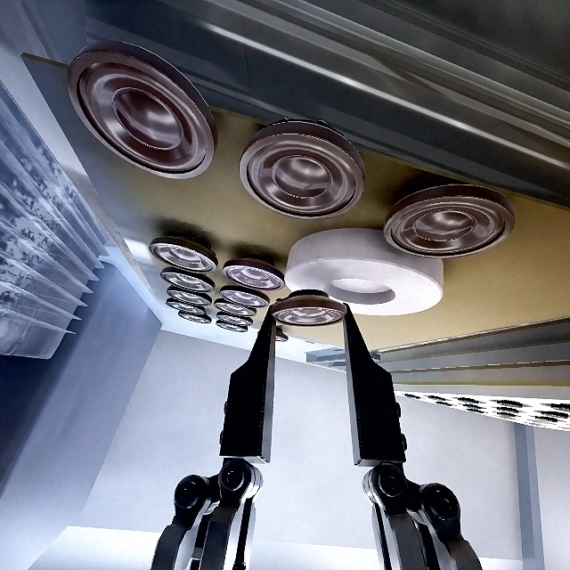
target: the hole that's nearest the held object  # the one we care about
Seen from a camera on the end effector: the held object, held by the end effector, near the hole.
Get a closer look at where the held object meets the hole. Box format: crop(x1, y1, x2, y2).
crop(170, 80, 480, 390)
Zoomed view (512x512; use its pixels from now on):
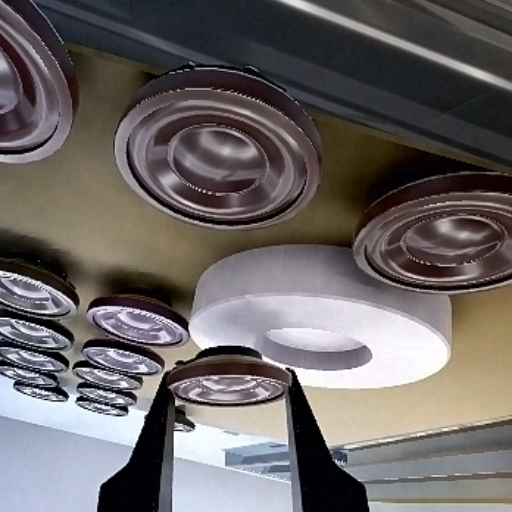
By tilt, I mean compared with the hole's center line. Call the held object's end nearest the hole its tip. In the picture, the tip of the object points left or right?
left
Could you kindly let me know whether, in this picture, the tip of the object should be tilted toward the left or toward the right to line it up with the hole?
The tip should be tilted toward the right.
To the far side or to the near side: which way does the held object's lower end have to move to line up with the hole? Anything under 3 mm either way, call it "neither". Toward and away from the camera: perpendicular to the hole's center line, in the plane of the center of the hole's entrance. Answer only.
Far side
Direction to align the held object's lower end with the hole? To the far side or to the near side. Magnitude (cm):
0.77 cm to the far side
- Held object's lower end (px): [228, 355]
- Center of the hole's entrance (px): [310, 351]
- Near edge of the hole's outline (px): [318, 329]
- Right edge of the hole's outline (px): [371, 360]
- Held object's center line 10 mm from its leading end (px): [229, 391]
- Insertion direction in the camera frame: [0.19, -0.92, 0.33]
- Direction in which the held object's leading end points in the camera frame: [0.01, -0.93, 0.36]
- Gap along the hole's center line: 0.73 cm
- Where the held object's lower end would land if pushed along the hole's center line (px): [232, 330]
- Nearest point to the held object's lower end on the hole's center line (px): [307, 376]
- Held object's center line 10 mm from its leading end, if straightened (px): [222, 391]
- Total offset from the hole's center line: 2.31 cm
